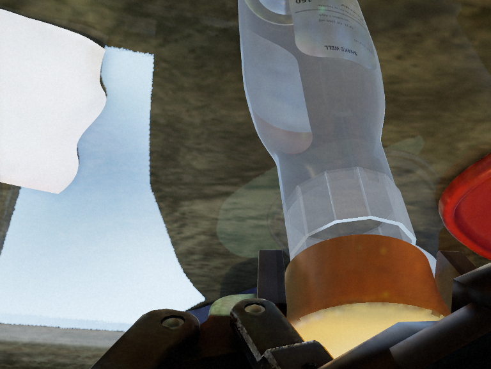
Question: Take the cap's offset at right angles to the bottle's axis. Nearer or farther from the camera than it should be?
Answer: farther

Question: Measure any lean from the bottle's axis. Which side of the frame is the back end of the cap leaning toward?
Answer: Left

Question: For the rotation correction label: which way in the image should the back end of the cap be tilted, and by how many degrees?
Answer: Right, 5°
